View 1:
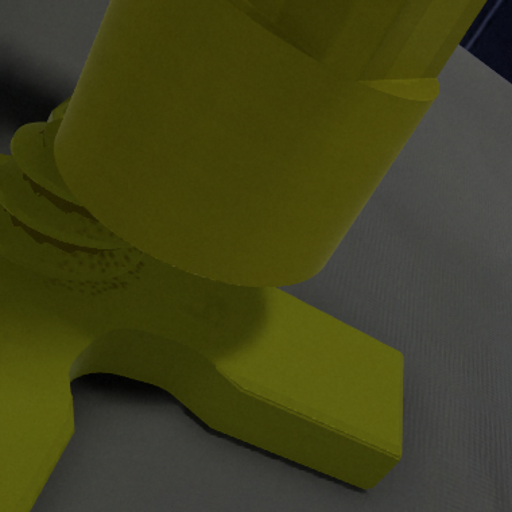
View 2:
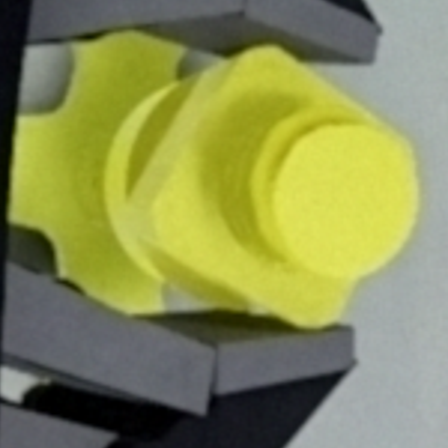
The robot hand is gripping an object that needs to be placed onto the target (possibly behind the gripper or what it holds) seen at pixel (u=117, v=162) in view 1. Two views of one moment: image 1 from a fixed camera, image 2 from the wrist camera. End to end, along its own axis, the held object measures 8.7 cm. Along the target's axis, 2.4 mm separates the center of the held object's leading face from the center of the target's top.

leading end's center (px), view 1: (207, 195)
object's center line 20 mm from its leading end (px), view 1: (264, 90)
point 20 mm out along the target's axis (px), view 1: (178, 53)
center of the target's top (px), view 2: (141, 181)
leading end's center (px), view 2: (204, 185)
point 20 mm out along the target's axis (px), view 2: (163, 182)
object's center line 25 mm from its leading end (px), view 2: (231, 186)
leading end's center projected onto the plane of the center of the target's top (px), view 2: (201, 185)
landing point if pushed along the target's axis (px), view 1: (200, 206)

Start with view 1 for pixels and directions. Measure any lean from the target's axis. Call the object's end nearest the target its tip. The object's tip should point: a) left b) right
a

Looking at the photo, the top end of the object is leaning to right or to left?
left

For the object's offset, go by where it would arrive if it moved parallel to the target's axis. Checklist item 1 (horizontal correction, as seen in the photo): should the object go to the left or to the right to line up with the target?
Left

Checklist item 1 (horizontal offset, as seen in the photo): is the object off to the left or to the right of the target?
Right
